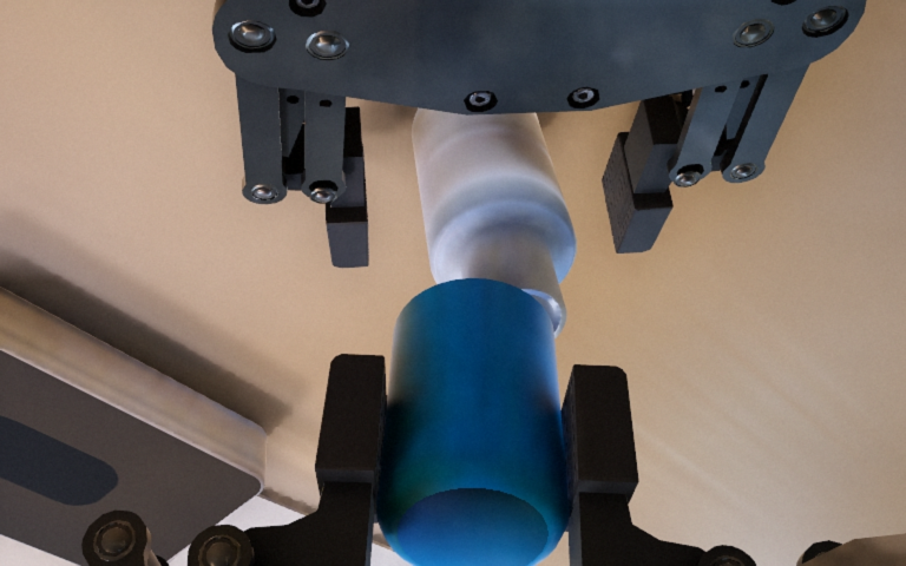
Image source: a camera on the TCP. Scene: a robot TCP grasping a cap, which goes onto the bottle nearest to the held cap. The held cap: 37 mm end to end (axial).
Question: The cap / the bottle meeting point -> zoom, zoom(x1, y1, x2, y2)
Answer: zoom(200, 136, 630, 566)
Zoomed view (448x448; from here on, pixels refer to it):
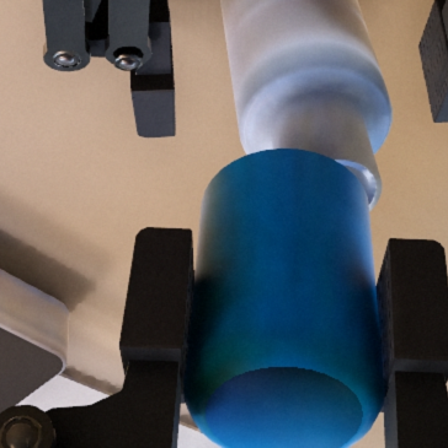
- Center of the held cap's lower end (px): [285, 212]
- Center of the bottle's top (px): [332, 193]
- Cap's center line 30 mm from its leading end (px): [284, 368]
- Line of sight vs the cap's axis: 44 degrees
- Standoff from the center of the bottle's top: 3.4 mm
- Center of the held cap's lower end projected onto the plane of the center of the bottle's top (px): [282, 197]
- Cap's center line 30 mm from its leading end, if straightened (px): [313, 369]
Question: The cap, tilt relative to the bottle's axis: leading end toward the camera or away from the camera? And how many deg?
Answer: Away, 2 degrees
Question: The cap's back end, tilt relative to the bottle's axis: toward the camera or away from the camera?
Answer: Toward
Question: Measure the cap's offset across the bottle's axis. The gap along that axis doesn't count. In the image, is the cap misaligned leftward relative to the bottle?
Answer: Yes
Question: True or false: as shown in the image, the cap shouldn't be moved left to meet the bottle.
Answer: True
